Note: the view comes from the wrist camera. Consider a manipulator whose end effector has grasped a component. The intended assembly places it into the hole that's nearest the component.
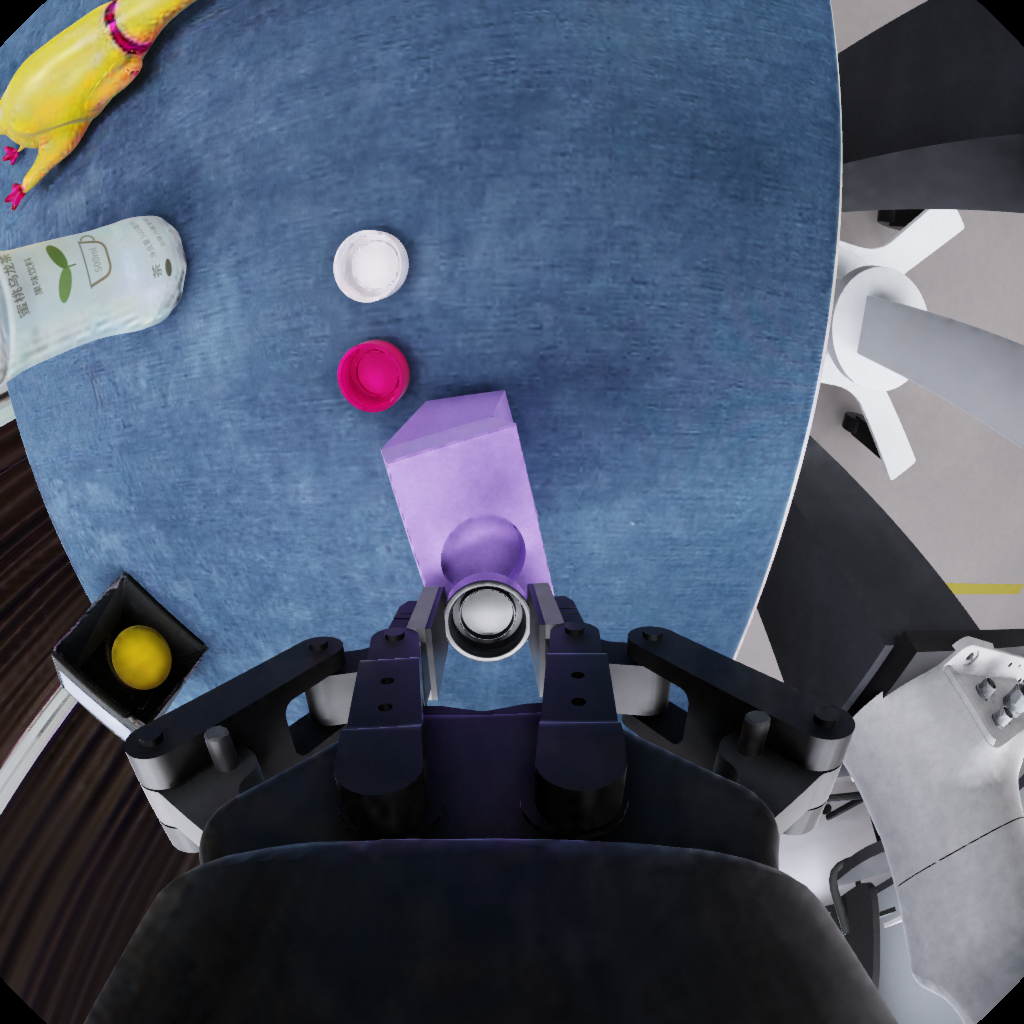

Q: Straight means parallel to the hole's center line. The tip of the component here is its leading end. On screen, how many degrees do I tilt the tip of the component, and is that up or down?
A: 5°, up

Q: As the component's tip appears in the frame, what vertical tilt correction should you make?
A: Tip tilted up

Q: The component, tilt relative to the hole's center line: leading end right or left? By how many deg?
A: 16° right

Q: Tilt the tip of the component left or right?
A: Left

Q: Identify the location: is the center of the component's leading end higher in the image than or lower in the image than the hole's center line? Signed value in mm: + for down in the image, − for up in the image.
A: 17.9

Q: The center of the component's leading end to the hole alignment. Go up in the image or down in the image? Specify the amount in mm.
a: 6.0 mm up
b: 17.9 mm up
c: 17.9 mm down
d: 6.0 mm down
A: b

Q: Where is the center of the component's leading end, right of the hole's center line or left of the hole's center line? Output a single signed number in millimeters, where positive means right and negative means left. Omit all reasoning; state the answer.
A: -0.6
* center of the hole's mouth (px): (484, 557)
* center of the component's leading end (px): (487, 610)
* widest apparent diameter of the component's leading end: 85 px
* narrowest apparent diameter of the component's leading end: 77 px
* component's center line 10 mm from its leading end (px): (487, 622)
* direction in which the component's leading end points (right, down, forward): [-0.05, -0.18, 0.98]
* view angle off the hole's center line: 25°
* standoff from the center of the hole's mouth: 4.7 mm
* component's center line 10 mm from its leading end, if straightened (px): (495, 624)
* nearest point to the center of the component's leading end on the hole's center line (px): (488, 562)
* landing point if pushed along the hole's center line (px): (483, 605)
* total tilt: 16°
